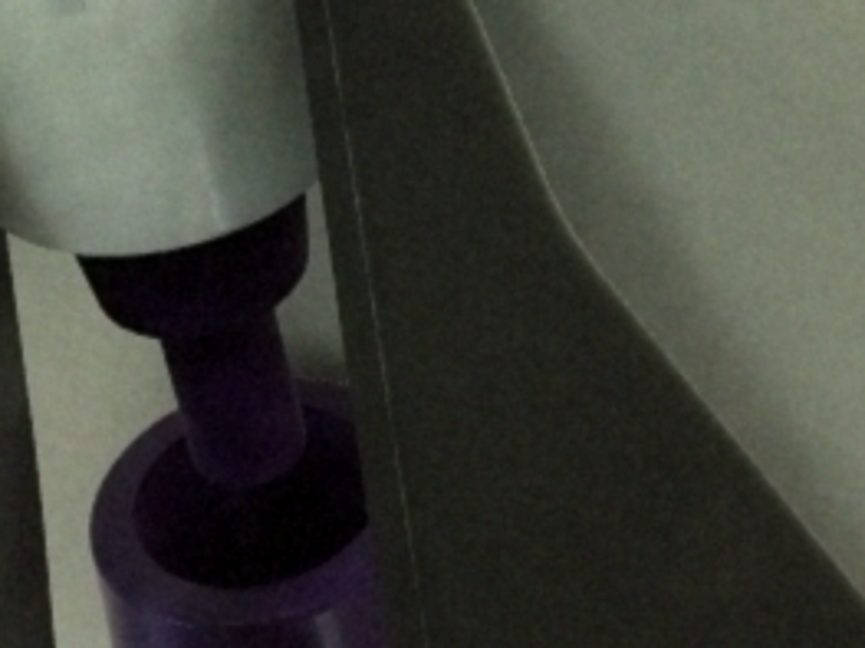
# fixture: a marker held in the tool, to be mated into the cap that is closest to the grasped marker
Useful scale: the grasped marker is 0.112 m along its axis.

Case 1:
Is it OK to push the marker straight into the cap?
Yes. It's lined up and straight, so slide it straight in.
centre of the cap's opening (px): [257, 492]
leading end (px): [258, 480]
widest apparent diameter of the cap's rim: 256 px
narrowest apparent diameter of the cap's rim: 175 px
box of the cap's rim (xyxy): [133, 404, 383, 587]
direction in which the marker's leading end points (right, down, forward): [0.18, 0.82, 0.54]
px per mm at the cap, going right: 23.0
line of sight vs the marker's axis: 48°
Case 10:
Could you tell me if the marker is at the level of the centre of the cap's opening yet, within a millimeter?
yes
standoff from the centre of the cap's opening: 0.7 mm
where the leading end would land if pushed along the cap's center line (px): [261, 491]
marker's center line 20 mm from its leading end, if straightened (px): [160, 114]
